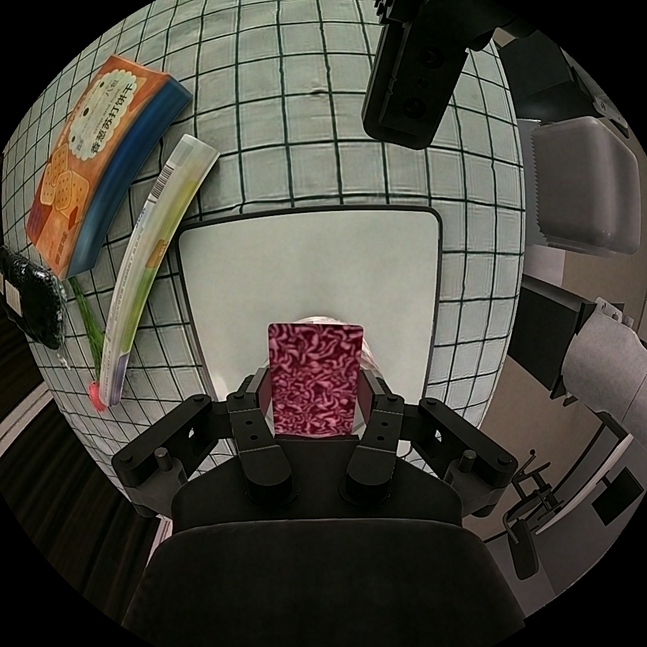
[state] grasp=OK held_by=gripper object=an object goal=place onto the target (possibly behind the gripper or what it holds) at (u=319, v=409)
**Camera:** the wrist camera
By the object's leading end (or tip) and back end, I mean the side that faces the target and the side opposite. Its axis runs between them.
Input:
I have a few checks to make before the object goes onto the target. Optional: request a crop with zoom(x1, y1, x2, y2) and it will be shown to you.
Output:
zoom(140, 240, 460, 560)
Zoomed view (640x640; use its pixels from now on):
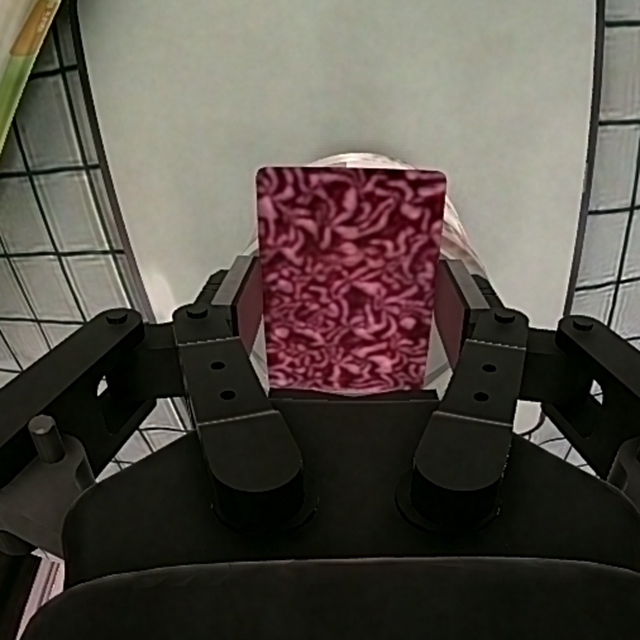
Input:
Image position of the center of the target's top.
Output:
[358, 339]
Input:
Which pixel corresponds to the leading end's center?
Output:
[346, 293]
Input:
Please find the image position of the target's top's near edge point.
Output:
[355, 213]
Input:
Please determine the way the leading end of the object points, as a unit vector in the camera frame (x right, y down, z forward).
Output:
[-0.04, -0.30, 0.95]
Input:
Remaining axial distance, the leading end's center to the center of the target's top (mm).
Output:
4.4 mm
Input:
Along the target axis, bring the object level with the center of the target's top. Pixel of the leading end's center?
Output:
[346, 285]
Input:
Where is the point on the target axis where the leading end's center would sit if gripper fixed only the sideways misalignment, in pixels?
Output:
[359, 347]
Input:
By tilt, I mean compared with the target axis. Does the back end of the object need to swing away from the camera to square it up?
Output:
Yes
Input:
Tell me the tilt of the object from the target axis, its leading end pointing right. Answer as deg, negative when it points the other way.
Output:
0
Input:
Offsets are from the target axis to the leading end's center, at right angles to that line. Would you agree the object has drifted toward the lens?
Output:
Yes
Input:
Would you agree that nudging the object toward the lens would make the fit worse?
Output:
Yes
